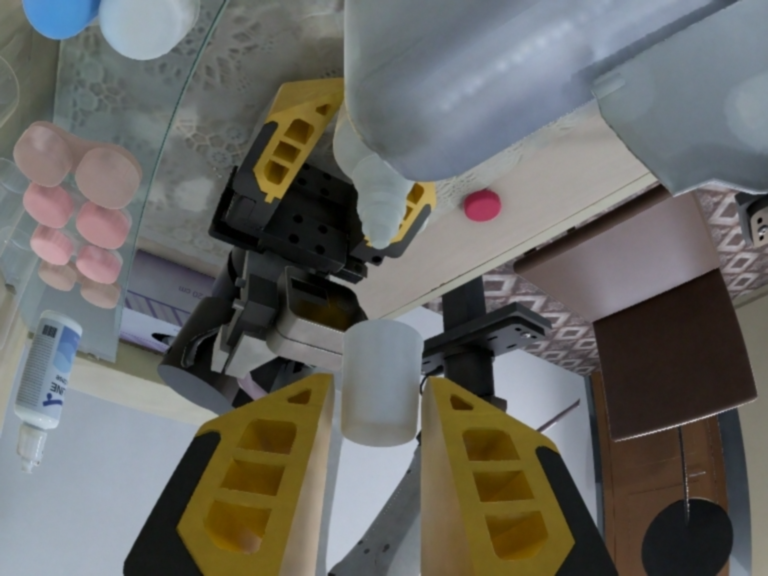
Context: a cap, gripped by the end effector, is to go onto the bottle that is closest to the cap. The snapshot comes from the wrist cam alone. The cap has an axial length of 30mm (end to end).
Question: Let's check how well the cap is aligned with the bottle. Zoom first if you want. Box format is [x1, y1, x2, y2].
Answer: [230, 220, 500, 490]
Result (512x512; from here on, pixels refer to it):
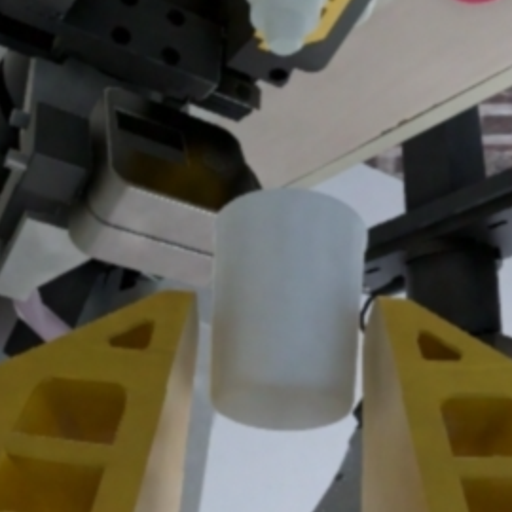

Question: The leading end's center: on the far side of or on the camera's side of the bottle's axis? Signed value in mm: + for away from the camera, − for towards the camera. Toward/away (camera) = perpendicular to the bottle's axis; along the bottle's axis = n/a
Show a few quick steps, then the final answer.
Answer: Leading end at x=289, y=232, bottle at x=283, y=47
Gap along the axis ≈ 33.9 mm
Pushed straight on, it lands at x=295, y=59
Its miss has a component of 11.5 px away from the camera
Scale that way ≈ 3.24 px/mm
Offset = 11.5 / 3.24 = 3.5 mm
Answer: 3.5

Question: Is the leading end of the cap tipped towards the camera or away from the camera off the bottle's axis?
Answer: away

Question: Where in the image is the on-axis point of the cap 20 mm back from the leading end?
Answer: x=284, y=346

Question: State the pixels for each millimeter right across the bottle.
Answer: 5.6

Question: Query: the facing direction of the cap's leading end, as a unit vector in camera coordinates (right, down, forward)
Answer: [0.04, -0.75, 0.66]

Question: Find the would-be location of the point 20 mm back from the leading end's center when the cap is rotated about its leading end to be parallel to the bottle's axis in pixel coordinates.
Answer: x=285, y=354

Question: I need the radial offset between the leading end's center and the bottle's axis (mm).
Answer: 4.2
